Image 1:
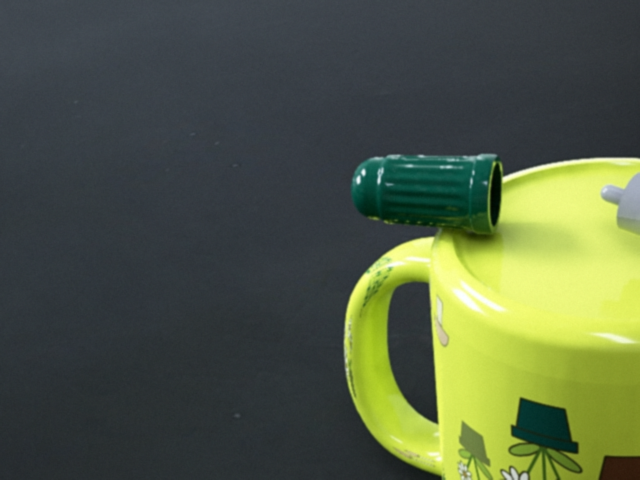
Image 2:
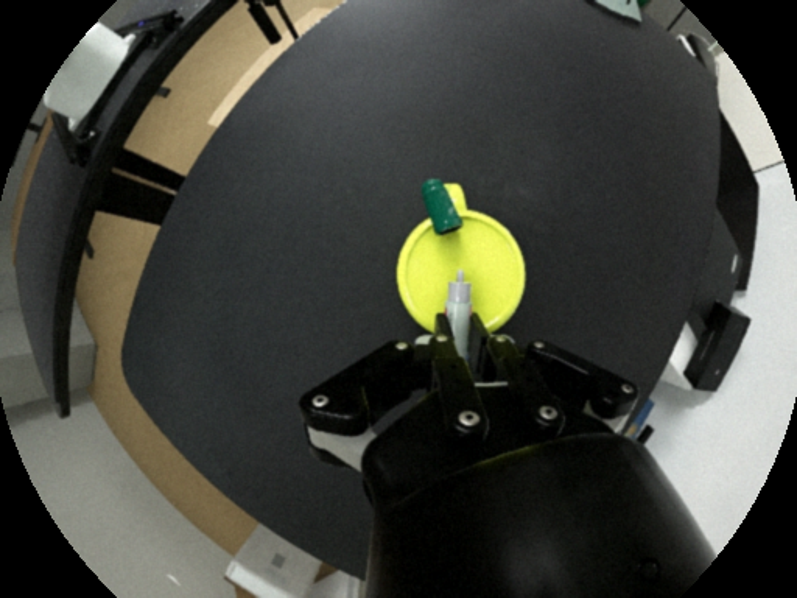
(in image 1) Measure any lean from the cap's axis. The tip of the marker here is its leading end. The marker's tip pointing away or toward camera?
away
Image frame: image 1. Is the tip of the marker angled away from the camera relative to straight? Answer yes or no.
yes
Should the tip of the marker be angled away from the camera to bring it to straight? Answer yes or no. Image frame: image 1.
no
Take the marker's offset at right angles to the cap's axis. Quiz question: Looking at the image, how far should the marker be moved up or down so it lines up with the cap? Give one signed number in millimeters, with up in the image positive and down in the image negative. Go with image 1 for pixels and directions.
-2.1 mm
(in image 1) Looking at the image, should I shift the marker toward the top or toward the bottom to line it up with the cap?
Shift it toward the bottom of the image.
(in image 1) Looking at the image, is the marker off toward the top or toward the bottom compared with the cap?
It's off toward the top of the image.
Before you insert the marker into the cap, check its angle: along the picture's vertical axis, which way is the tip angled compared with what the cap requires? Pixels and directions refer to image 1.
Up
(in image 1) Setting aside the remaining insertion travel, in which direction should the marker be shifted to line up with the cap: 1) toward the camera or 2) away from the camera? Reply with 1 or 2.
2
